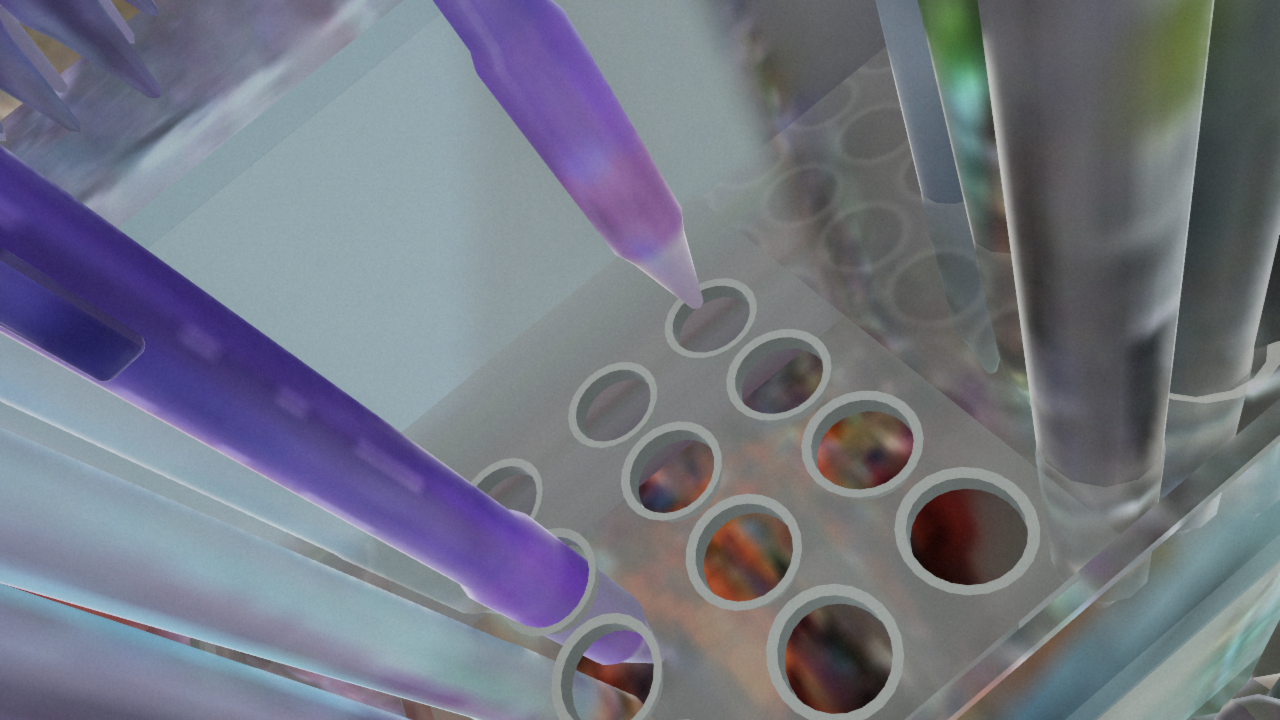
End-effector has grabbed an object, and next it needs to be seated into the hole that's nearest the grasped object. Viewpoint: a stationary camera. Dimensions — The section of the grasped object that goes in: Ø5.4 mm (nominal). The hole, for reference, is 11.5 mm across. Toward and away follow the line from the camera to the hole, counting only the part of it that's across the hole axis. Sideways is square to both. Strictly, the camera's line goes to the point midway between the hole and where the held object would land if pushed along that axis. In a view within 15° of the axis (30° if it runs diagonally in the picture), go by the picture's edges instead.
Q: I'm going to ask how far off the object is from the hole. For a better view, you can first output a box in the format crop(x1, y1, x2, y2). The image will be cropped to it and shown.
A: crop(530, 140, 820, 430)
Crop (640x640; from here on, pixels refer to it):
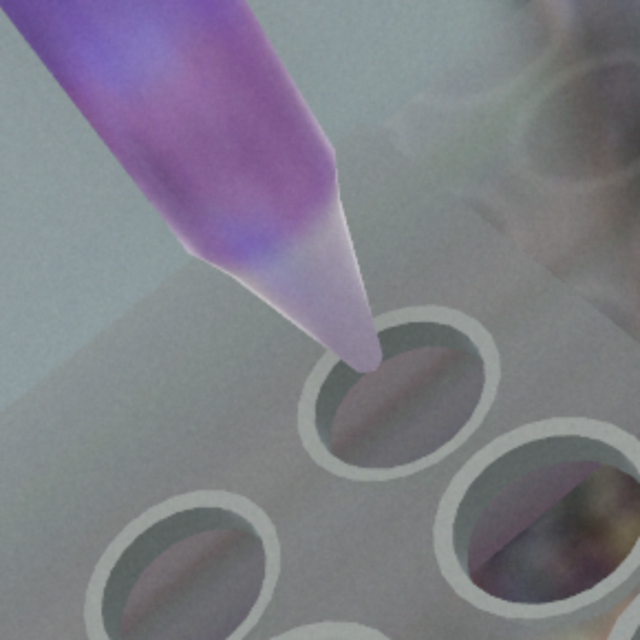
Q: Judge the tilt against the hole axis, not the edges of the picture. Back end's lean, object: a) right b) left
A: b
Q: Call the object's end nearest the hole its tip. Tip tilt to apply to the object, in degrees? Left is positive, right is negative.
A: +2°
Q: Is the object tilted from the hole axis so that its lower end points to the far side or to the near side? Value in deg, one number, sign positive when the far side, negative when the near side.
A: -6
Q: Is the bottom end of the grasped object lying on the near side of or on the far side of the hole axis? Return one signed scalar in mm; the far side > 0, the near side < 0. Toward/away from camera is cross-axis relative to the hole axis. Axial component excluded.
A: 1.5
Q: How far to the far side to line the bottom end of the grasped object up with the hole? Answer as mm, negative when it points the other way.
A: -1.5
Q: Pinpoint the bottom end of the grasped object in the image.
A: (375, 370)
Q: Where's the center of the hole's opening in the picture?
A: (396, 390)
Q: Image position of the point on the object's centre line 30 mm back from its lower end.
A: (129, 7)
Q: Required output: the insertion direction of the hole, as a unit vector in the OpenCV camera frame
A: [0.42, 0.55, 0.72]
